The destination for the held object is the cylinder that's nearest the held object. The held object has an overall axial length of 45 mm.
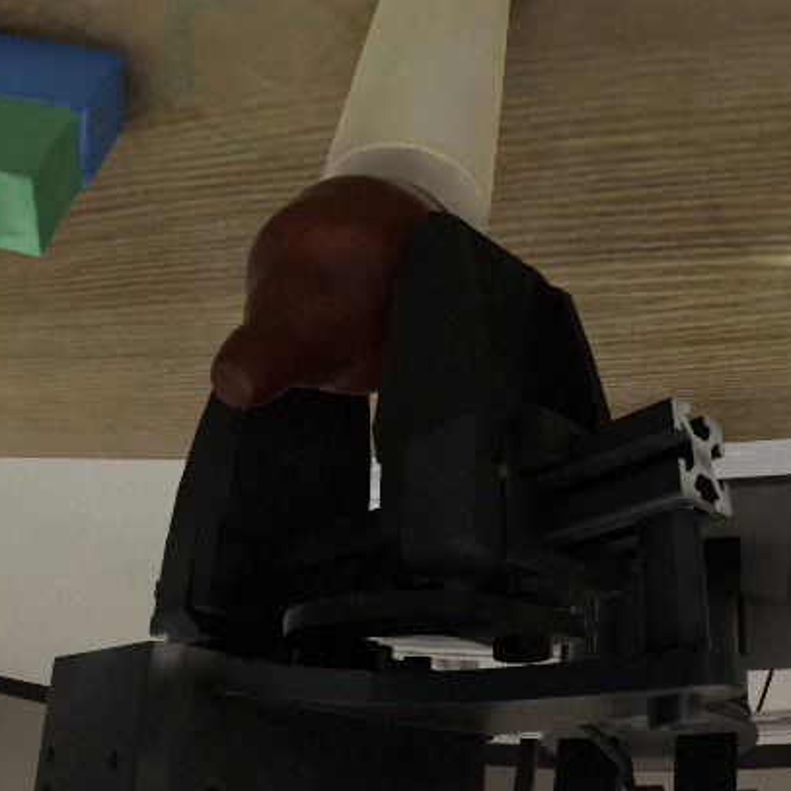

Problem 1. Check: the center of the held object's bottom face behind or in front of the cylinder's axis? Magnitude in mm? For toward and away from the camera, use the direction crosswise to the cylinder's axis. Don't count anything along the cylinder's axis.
behind, 0.3 mm
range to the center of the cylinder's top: 15.0 cm
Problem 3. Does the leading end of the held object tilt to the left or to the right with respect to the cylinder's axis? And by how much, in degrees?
right, 22 degrees
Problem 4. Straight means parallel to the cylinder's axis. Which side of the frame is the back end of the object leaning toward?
Left
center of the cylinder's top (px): (401, 215)
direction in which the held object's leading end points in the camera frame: [0.53, -0.44, 0.73]
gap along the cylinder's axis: 8.4 mm
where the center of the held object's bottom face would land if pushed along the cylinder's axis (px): (403, 216)
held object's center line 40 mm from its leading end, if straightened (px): (350, 460)
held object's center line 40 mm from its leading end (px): (252, 367)
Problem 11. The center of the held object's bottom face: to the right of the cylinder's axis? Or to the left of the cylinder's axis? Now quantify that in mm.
right, 0.4 mm
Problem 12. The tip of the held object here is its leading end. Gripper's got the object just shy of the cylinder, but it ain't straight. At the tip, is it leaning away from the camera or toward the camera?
Away
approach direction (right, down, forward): [0.21, -0.75, 0.62]
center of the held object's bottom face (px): (396, 251)
